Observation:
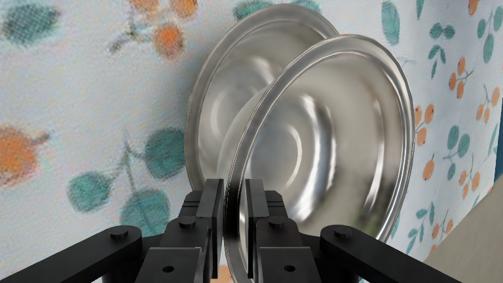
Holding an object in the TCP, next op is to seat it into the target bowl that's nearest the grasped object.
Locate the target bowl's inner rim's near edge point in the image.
(203, 98)
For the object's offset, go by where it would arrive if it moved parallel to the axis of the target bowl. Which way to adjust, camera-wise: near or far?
Far.
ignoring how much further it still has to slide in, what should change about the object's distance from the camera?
make it farther
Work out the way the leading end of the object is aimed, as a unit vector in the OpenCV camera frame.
[-0.65, -0.21, 0.73]
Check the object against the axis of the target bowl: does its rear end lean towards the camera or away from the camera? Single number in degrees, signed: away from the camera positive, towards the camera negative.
0
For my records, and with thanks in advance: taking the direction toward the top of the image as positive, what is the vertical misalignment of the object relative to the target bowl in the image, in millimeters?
-19.5 mm
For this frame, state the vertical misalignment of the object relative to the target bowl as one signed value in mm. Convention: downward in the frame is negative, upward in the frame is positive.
-19.5 mm
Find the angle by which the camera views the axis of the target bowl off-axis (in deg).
47
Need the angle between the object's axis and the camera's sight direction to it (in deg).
47
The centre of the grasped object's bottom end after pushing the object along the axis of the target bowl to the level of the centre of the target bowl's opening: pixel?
(266, 157)
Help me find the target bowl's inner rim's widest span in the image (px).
213
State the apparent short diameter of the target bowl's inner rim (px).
147
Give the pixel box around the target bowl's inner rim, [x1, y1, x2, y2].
[197, 17, 349, 227]
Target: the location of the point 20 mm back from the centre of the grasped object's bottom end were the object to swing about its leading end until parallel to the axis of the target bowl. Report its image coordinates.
(300, 170)
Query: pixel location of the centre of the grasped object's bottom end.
(273, 160)
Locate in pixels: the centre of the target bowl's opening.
(286, 127)
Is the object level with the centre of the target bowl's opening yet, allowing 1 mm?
No
